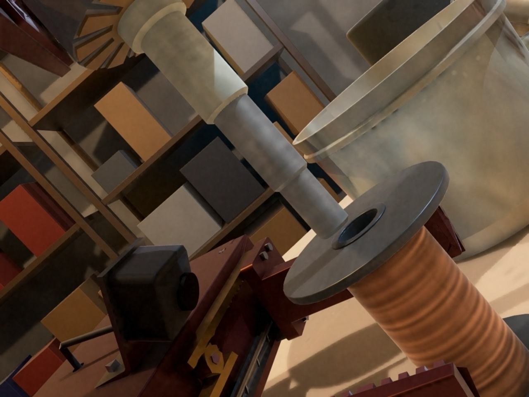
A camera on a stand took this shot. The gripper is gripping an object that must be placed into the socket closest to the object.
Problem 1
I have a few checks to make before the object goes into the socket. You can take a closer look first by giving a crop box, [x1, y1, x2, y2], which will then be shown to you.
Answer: [270, 140, 430, 300]
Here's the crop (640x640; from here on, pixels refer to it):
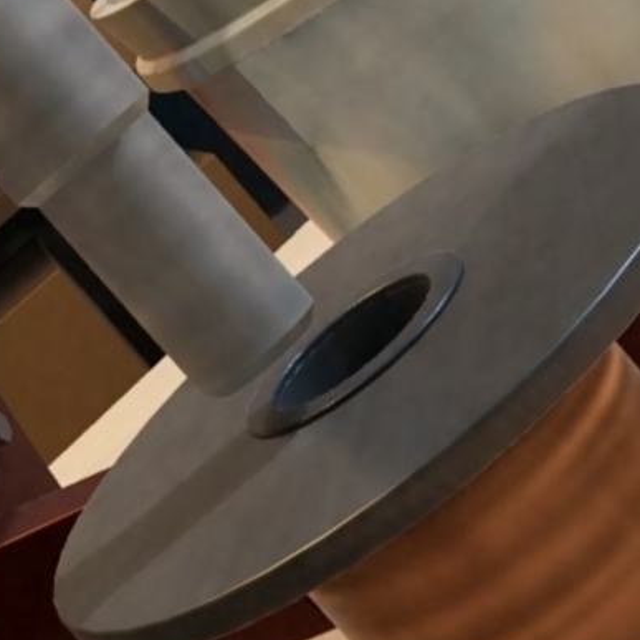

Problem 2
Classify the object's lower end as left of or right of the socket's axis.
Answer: left

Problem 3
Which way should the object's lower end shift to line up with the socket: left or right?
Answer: right
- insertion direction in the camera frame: [0.66, 0.74, 0.12]
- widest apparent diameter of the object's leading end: 147 px
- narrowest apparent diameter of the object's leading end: 19 px
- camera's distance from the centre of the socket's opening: 14.8 cm
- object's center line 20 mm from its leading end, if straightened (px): (75, 137)
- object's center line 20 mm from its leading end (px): (72, 137)

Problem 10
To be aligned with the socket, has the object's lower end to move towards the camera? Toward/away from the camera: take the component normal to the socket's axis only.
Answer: no
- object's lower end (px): (267, 358)
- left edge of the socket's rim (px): (273, 405)
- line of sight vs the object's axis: 82.7°

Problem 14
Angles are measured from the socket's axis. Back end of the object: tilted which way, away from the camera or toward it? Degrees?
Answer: Away from the camera, 7.2°
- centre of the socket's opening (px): (349, 340)

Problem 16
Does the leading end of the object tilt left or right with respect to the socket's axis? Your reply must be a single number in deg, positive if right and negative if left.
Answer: 0.4
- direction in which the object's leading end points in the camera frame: [0.66, 0.75, -0.01]
